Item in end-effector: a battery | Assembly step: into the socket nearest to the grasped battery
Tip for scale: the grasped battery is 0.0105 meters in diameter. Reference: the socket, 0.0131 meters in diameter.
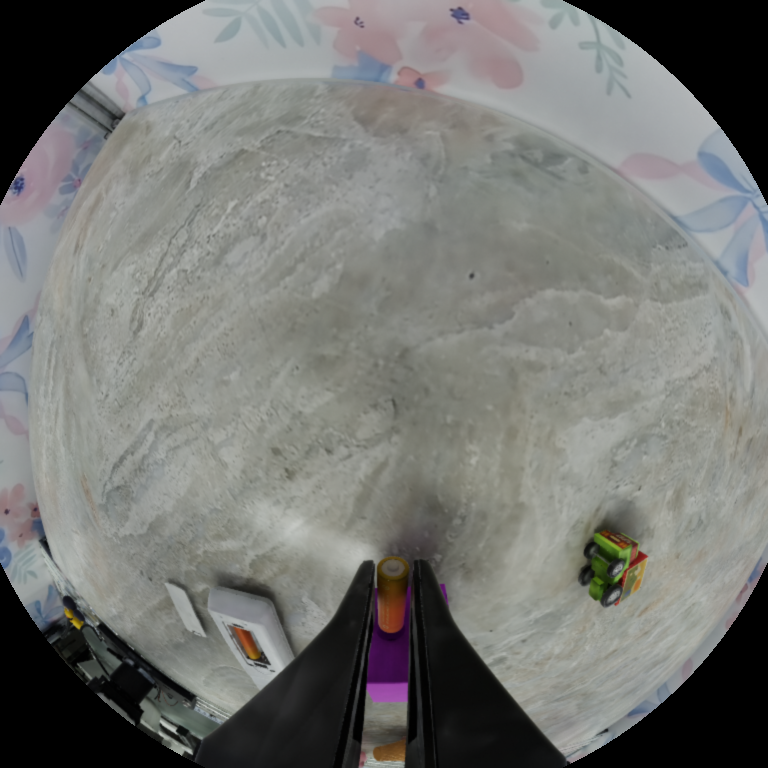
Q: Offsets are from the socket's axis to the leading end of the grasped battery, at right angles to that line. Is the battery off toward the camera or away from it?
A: toward
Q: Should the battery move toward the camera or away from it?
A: away
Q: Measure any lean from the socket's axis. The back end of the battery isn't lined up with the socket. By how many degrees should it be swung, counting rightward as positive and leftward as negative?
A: -3.6°
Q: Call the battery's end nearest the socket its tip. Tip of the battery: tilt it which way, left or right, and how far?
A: 3.6° to the right
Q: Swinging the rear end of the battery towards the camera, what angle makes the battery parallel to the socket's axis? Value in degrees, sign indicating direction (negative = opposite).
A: -1.4
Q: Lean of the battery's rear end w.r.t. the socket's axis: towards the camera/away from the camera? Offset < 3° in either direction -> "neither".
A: neither
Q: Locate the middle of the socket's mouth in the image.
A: [390, 628]
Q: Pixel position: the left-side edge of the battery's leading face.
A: [378, 624]
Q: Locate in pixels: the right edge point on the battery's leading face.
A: [403, 622]
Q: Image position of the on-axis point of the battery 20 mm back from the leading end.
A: [391, 601]
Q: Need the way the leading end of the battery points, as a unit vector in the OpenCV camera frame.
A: [0.00, 0.96, 0.29]
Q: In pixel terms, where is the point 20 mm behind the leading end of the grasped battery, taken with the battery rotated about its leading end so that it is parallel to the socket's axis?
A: [388, 601]
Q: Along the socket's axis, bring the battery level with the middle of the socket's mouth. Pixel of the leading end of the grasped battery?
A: [392, 632]
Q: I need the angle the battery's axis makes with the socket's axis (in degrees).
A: 3.9
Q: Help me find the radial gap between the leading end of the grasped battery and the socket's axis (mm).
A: 2.1
